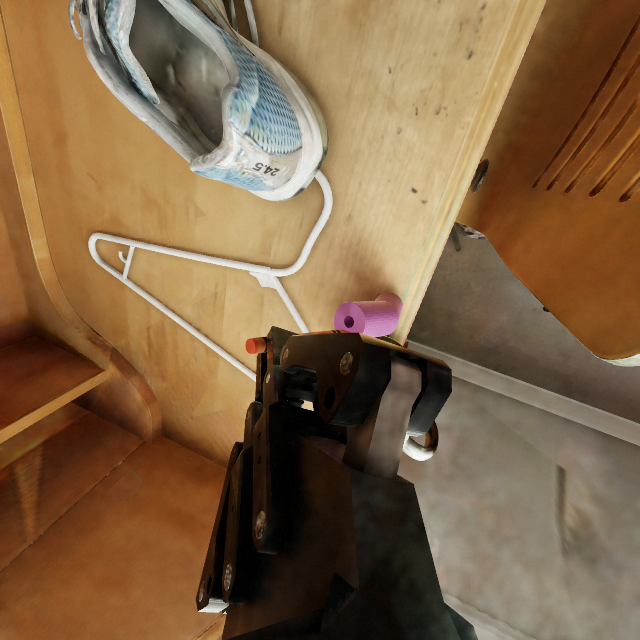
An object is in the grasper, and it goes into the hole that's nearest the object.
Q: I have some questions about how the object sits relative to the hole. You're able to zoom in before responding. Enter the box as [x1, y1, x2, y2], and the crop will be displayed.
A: [300, 290, 400, 390]
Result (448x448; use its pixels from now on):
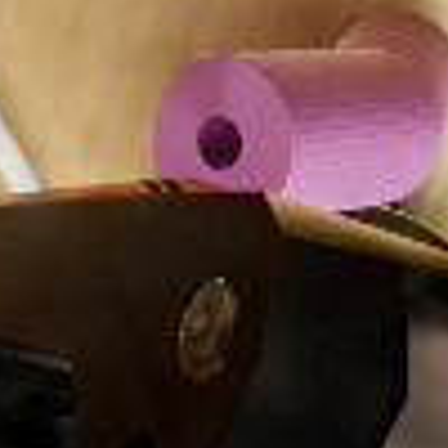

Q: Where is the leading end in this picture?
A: x=225, y=198

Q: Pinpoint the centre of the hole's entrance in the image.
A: x=219, y=142

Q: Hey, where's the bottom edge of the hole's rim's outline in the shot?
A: x=223, y=170

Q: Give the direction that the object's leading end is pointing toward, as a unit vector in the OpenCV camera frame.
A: [0.64, -0.03, 0.77]

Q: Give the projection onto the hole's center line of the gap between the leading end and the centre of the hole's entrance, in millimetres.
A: 3.6 mm

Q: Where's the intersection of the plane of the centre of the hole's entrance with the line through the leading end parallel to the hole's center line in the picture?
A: x=239, y=196

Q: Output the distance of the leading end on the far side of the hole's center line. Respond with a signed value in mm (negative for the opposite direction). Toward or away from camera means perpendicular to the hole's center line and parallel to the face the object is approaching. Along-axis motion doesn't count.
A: -2.6

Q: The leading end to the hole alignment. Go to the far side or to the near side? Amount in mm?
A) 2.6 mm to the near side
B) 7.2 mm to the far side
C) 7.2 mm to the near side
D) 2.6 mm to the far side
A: D

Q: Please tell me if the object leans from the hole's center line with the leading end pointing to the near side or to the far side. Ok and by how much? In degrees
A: Unclear from this view: somewhere between 22° to the near side and 13° to the far side. A closer look or another angle would help.

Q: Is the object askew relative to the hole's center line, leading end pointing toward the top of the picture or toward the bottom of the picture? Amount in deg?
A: Unclear from this view: probably between 7° up and 28° down. I'd look again from closer, or from another side.

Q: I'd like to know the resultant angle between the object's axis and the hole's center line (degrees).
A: 3°
